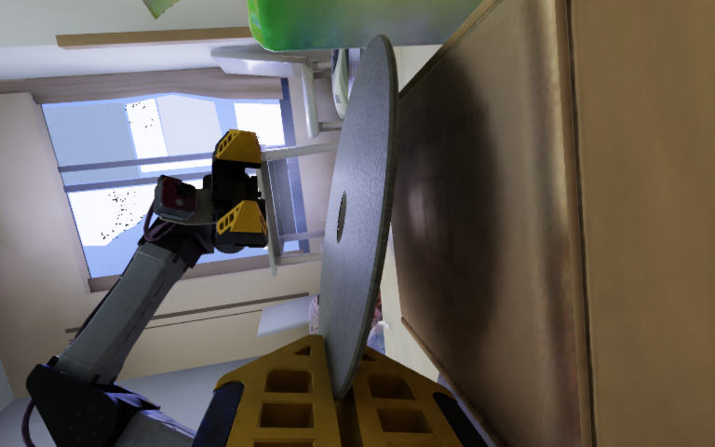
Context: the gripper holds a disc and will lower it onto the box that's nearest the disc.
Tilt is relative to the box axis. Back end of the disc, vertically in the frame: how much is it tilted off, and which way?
14°, up
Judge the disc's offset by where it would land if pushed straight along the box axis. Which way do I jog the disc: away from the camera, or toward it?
toward
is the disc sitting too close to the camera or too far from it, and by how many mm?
too far from the camera, 7.9 mm
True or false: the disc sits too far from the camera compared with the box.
True
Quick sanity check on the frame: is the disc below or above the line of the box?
Above
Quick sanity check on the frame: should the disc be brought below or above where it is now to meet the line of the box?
Below
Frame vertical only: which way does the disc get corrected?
Toward the bottom
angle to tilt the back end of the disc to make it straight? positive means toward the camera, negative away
-3°
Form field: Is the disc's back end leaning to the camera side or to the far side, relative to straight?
The back end leans 3° to the camera side.
